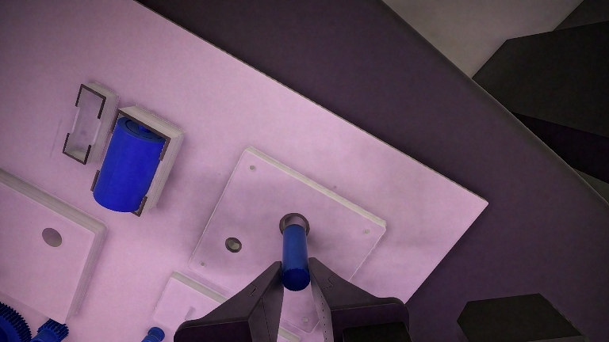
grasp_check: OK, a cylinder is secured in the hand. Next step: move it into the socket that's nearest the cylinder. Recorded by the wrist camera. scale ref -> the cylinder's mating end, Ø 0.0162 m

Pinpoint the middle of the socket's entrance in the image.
(294, 226)

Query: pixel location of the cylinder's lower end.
(294, 233)

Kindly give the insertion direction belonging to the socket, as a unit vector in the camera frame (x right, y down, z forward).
[0.13, -0.30, 0.95]

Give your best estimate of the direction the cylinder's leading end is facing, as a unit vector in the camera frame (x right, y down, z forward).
[-0.05, -0.34, 0.94]

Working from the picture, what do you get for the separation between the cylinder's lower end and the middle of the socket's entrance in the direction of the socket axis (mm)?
3 mm

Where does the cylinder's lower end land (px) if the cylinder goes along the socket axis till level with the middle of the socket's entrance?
(295, 231)

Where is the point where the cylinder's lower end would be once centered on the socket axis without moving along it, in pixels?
(293, 228)

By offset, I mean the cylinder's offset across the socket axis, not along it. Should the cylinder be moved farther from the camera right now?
No

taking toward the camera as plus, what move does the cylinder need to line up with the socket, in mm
+3 mm

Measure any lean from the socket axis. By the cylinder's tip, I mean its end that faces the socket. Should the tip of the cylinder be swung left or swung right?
It should be swung right.

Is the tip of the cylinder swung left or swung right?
It's swung left.

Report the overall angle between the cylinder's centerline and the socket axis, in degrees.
11°
